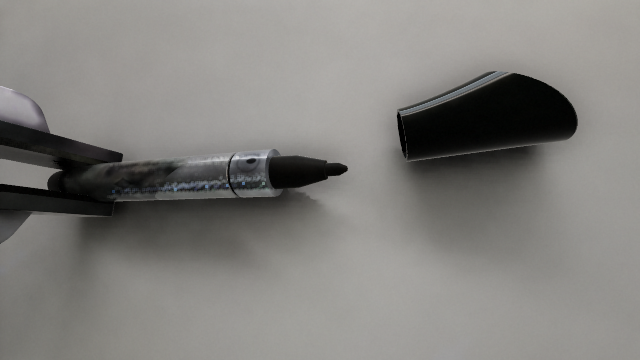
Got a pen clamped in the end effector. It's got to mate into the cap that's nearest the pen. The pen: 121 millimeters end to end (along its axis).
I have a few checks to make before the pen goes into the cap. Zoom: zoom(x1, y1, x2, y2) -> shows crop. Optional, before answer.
zoom(240, 60, 450, 270)
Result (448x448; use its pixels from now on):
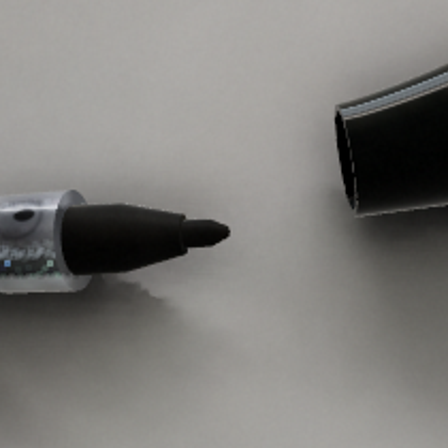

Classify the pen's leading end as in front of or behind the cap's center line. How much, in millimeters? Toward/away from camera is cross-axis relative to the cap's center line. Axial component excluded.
Hard to tell from this view: probably between 4 mm in front and 7 mm behind. I'd look again from closer, or from another side.

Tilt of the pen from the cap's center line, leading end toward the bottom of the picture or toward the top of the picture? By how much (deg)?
down, 7°

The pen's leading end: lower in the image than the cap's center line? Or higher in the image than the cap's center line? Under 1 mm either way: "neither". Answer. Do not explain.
lower

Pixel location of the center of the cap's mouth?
[345, 161]

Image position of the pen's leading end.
[230, 231]

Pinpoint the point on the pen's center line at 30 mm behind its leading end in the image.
[40, 242]

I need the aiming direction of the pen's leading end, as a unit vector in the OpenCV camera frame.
[0.97, -0.05, -0.25]

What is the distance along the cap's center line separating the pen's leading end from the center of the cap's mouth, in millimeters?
17 mm

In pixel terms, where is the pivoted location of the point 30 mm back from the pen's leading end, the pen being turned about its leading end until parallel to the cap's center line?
[40, 266]

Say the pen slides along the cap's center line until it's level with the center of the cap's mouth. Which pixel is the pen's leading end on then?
[355, 208]

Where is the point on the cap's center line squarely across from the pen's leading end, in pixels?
[223, 185]
